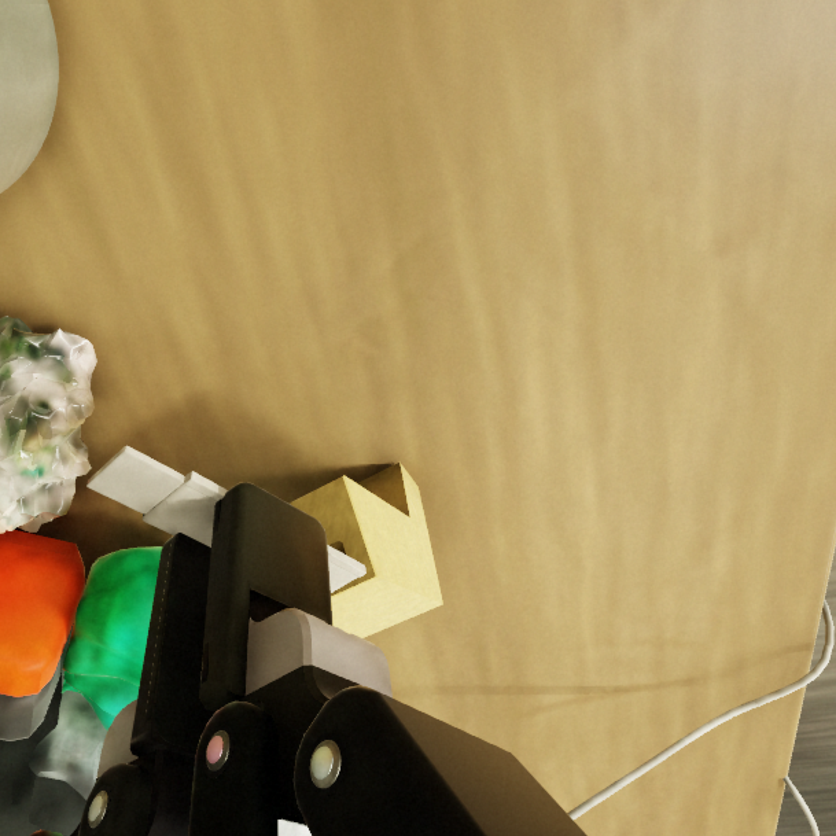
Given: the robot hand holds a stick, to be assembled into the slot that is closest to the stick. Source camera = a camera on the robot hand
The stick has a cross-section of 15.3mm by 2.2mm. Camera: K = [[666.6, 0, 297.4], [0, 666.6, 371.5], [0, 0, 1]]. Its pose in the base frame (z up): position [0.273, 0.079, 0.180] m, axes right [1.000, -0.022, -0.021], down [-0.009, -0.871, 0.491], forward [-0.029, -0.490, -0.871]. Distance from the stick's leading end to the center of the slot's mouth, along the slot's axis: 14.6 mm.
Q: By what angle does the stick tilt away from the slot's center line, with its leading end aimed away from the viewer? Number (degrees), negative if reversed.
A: -22
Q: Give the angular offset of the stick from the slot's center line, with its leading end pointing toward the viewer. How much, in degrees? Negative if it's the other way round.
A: 22
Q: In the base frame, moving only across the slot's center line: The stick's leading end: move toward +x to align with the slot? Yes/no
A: No
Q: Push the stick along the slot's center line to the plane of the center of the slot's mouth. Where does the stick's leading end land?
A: [368, 595]
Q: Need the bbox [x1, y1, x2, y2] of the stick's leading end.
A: [313, 564, 367, 605]
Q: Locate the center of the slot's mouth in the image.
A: [312, 562]
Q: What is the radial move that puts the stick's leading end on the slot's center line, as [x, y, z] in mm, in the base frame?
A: [-12.5, -0.8, -10.9]
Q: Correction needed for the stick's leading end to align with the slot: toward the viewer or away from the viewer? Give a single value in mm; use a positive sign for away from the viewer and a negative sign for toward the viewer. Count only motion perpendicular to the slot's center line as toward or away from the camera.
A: 16.3
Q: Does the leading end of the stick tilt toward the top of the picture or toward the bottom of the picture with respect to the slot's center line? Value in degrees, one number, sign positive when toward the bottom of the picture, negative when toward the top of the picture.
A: 5
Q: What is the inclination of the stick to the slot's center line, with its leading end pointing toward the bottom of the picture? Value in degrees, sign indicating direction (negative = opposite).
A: 5
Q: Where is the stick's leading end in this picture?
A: [339, 585]
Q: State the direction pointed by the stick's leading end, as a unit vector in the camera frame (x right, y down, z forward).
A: [0.73, 0.51, 0.46]
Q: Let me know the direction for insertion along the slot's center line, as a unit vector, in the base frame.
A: [0.47, -0.74, -0.48]
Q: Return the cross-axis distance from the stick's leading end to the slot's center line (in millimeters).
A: 16.5 mm
